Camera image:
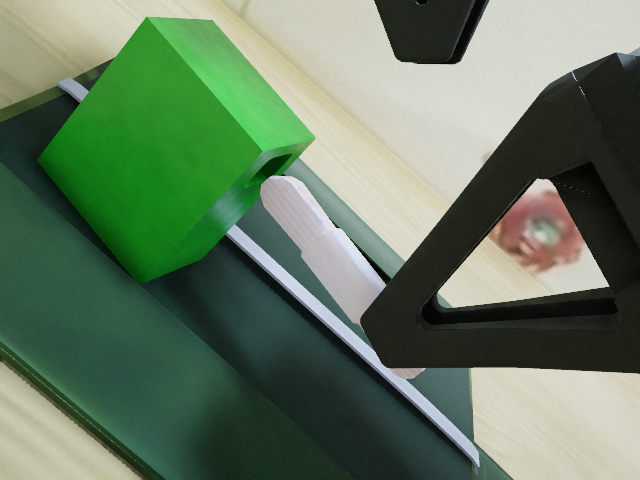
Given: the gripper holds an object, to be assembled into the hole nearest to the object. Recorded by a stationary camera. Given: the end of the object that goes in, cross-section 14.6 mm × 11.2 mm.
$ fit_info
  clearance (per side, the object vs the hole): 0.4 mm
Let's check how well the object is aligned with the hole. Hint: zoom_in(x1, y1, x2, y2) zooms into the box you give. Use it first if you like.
zoom_in(190, 120, 430, 360)
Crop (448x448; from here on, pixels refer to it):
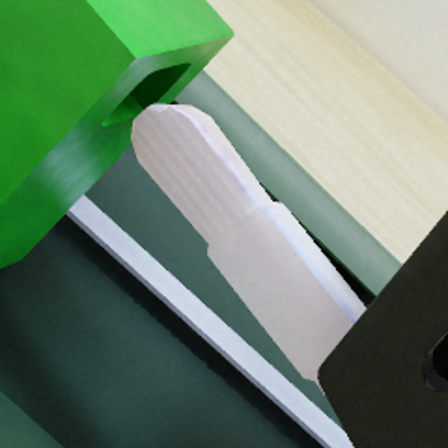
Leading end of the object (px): (155, 113)
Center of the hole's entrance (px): (147, 93)
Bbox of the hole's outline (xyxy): [95, 59, 196, 129]
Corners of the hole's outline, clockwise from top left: (149, 72), (196, 59), (145, 114), (95, 129)
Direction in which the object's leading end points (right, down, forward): [-0.61, -0.78, 0.12]
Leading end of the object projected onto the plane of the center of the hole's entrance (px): (144, 100)

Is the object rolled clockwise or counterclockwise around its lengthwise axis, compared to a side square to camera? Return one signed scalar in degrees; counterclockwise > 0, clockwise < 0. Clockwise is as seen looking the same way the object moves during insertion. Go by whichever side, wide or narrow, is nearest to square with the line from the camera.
13.2

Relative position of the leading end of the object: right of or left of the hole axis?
Left

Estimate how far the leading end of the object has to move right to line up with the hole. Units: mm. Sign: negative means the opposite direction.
1

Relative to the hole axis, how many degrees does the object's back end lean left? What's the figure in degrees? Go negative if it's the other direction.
2.6

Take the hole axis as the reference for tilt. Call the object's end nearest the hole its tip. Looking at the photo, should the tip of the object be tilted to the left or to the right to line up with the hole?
To the left.

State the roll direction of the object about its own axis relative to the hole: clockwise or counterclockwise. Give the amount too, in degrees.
Clockwise, 12.7°

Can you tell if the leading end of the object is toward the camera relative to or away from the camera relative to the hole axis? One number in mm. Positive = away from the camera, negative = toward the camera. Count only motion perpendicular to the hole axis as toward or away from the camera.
2
